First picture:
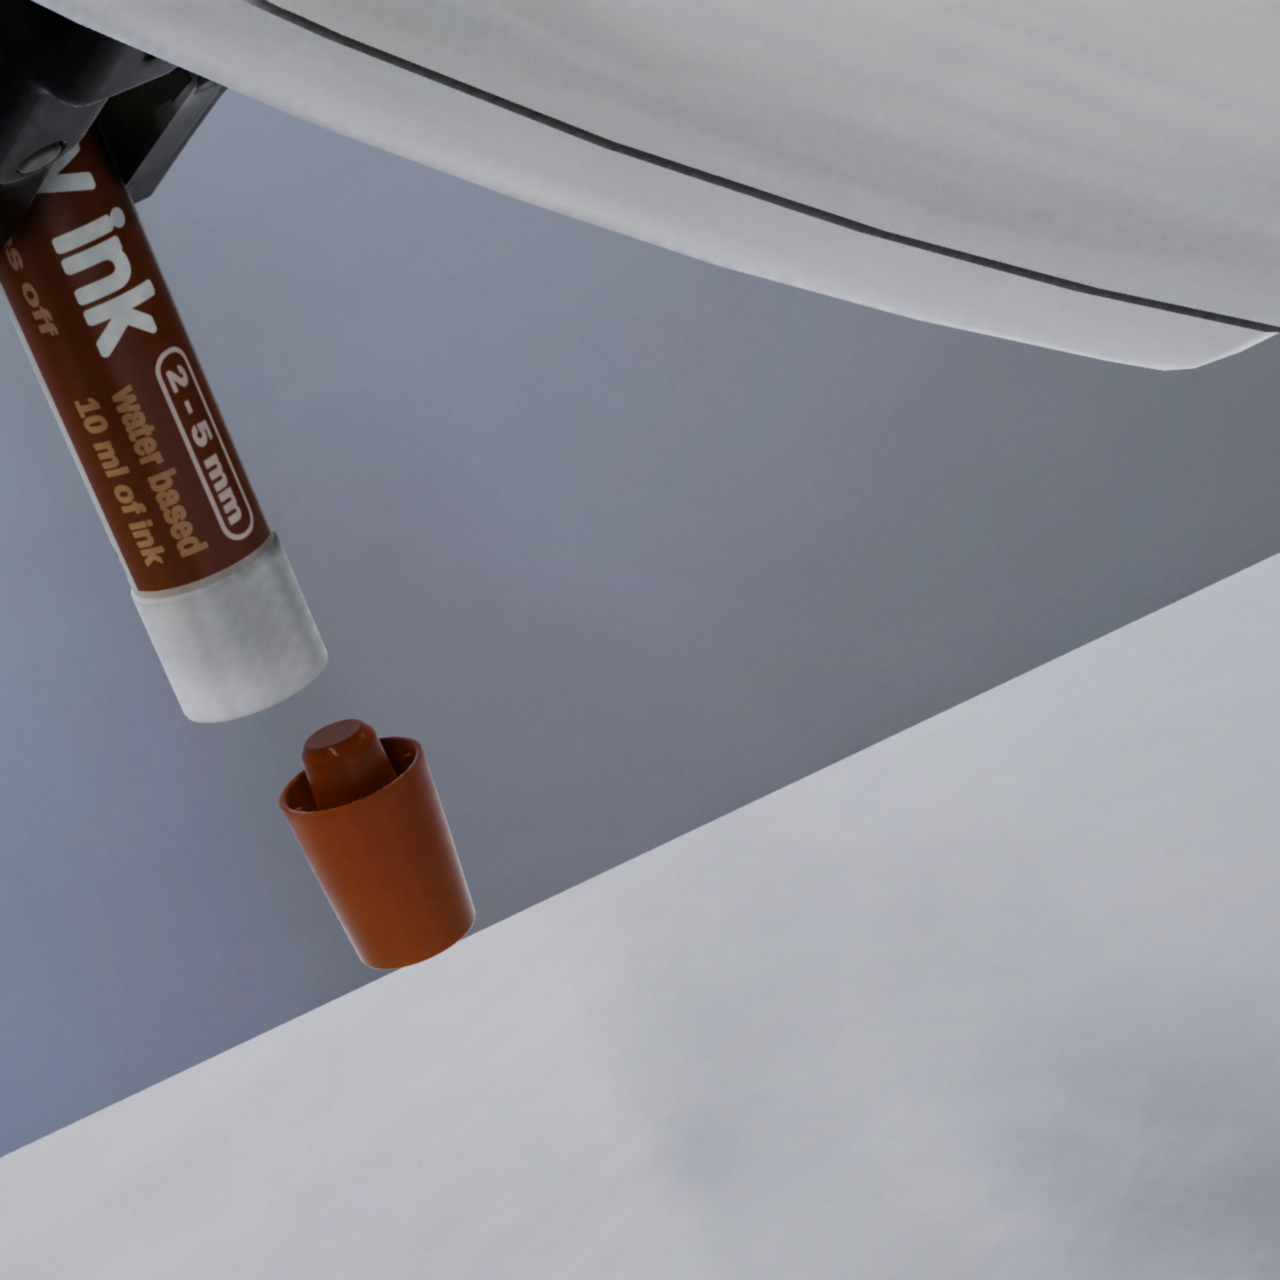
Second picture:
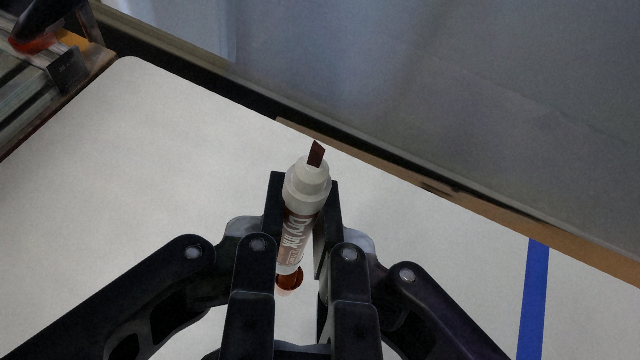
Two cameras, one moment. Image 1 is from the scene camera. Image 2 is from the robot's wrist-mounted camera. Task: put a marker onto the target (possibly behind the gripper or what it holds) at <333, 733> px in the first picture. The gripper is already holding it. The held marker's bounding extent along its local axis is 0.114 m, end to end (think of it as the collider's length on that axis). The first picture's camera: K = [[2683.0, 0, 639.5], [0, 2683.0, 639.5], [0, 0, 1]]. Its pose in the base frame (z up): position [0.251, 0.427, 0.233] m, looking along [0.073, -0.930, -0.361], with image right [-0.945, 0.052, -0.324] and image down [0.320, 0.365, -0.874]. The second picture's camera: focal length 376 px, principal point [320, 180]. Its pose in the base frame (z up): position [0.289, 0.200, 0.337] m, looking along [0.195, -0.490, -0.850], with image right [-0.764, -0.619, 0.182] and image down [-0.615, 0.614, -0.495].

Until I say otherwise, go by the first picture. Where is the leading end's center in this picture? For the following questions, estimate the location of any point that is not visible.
[256, 684]
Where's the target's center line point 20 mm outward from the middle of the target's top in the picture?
[269, 583]
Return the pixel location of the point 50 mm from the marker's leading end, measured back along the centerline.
[85, 290]
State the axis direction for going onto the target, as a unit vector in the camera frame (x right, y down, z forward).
[0.32, 0.87, 0.36]
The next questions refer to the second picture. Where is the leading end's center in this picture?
[284, 259]
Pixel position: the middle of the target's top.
[289, 272]
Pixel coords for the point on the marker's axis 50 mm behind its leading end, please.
[294, 225]
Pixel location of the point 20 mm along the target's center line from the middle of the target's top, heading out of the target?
[293, 261]
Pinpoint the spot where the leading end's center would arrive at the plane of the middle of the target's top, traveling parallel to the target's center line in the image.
[282, 263]
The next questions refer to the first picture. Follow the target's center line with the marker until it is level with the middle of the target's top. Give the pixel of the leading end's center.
[283, 746]
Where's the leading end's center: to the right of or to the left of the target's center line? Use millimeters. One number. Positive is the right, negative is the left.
-5.9
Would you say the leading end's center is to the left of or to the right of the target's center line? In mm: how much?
left, 5.9 mm
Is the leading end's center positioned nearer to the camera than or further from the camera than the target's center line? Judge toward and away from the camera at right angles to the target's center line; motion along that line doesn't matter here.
further
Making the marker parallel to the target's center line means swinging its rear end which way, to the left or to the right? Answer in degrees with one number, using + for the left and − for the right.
0
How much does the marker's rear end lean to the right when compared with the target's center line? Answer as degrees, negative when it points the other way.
0
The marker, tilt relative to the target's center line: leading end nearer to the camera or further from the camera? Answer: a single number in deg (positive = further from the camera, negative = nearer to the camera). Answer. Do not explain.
+1
